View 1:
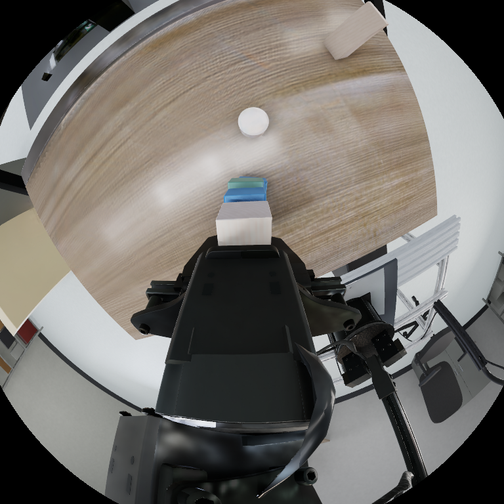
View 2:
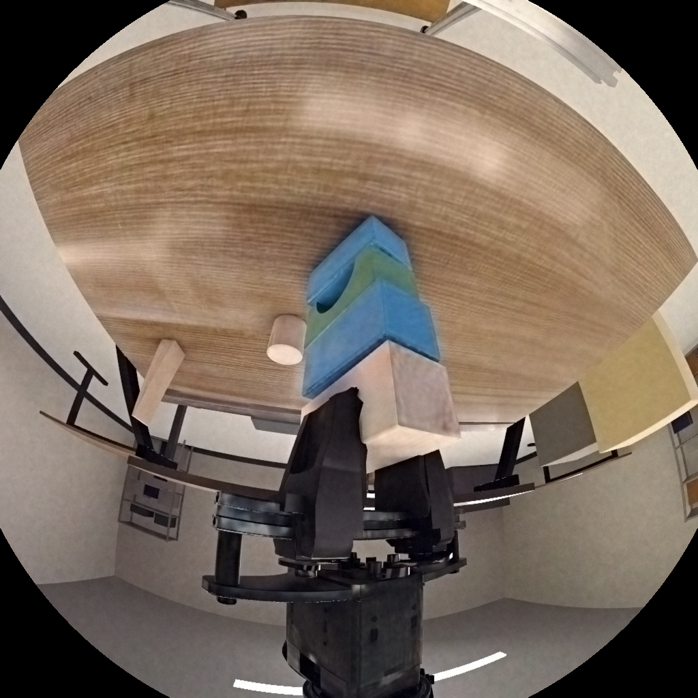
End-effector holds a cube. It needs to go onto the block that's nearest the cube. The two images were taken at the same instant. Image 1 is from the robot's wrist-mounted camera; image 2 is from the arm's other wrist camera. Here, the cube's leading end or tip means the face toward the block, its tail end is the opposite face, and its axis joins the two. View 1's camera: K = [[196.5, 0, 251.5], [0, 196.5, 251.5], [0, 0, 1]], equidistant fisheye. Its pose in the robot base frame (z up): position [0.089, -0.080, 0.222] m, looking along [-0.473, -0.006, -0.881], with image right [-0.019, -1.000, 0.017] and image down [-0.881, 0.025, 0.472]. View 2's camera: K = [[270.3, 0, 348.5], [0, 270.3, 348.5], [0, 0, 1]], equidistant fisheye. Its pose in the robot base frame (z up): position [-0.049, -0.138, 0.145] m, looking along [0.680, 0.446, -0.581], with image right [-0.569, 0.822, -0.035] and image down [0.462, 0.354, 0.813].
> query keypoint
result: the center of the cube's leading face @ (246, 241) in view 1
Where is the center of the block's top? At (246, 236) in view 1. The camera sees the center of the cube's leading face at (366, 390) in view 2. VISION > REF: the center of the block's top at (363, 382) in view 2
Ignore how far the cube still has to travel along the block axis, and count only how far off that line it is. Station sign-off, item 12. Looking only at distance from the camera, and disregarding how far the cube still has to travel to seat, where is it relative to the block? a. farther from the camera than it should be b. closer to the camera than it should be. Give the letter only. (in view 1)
a
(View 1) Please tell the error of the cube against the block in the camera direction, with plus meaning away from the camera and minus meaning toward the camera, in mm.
+2.1 mm
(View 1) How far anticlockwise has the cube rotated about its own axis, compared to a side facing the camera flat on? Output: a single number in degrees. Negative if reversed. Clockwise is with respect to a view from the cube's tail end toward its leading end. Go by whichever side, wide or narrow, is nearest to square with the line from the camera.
3
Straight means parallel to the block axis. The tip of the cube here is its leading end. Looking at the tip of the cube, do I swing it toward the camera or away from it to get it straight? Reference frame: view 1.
Away
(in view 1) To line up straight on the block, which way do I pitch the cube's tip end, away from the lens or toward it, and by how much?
Away from the lens, 4°
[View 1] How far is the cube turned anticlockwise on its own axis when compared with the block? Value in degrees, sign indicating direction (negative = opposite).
0
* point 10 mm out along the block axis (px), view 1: (246, 242)
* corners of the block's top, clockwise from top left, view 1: (222, 195), (266, 193), (265, 271), (229, 272)
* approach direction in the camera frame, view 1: [-0.02, -0.47, 0.88]
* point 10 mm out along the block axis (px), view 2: (363, 403)
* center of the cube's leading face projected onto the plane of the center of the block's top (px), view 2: (366, 380)
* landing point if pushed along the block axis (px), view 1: (246, 238)
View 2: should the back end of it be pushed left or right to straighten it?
left
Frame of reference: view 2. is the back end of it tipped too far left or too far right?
right
